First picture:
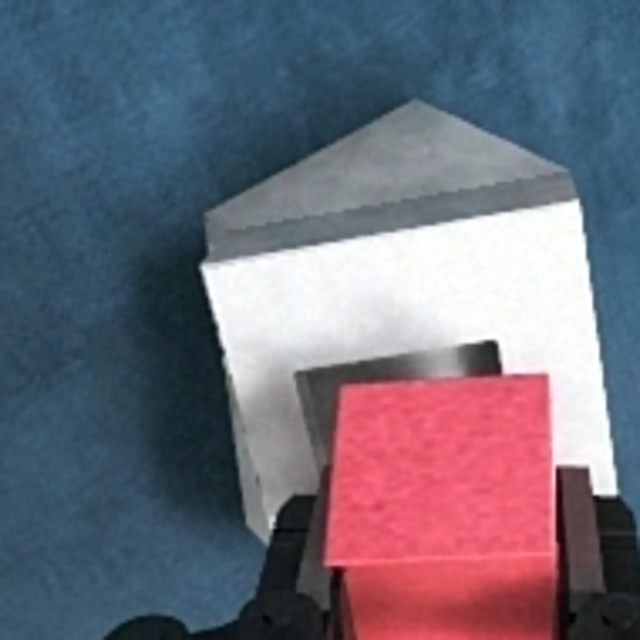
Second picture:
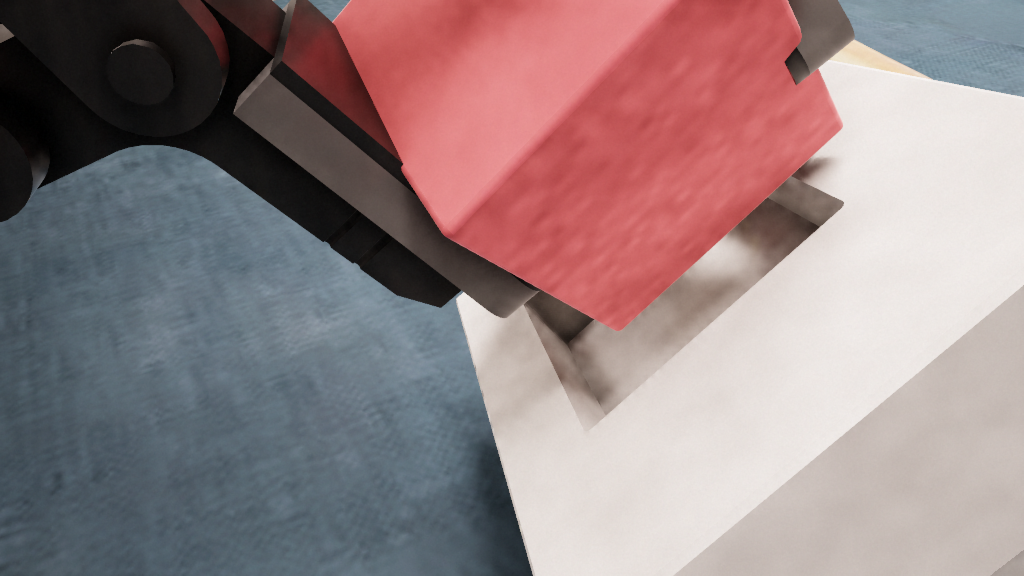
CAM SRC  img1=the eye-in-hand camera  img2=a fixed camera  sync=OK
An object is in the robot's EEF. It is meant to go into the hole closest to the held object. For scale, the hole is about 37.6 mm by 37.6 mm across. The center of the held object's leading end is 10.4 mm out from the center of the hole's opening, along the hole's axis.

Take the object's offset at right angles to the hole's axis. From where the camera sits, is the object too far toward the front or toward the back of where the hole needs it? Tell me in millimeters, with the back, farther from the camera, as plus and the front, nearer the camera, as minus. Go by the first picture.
-7.3 mm
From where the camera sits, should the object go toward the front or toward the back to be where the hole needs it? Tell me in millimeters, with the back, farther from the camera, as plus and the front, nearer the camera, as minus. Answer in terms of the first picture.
+7.3 mm
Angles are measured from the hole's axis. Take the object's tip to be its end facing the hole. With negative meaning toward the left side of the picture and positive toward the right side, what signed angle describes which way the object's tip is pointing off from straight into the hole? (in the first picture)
-3°
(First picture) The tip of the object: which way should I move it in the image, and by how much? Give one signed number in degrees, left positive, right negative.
-3°
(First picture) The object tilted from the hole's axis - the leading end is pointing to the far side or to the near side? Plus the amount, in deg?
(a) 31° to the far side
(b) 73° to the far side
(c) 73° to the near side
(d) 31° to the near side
d
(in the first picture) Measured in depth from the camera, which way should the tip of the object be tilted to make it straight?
Away from the camera
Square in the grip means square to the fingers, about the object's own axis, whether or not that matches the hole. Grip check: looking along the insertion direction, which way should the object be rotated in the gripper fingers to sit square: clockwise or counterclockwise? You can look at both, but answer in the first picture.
Clockwise
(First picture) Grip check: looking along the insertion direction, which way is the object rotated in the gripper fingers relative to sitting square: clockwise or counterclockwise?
Counterclockwise
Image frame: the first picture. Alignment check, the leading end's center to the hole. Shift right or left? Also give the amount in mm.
7.4 mm left
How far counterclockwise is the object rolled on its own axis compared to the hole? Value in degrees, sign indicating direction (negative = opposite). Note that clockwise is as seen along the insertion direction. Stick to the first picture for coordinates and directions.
-4
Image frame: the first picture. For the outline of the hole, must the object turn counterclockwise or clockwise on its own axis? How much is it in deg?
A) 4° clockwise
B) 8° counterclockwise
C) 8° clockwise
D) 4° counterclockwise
D
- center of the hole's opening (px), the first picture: (413, 450)
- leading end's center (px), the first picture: (455, 439)
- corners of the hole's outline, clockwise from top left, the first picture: (292, 371), (497, 338), (528, 524), (336, 552)
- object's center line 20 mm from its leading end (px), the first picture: (453, 535)
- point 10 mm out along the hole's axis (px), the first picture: (410, 472)
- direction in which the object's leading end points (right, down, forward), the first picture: [0.03, -0.84, 0.55]
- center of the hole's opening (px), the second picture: (653, 262)
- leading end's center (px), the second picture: (643, 150)
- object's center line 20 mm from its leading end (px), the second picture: (569, 72)
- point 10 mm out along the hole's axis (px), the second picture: (606, 211)
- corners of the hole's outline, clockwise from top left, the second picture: (522, 302), (703, 134), (847, 203), (585, 433)
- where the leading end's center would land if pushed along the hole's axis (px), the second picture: (689, 204)
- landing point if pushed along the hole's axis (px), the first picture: (456, 417)
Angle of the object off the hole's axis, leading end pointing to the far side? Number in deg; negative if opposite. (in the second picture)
31
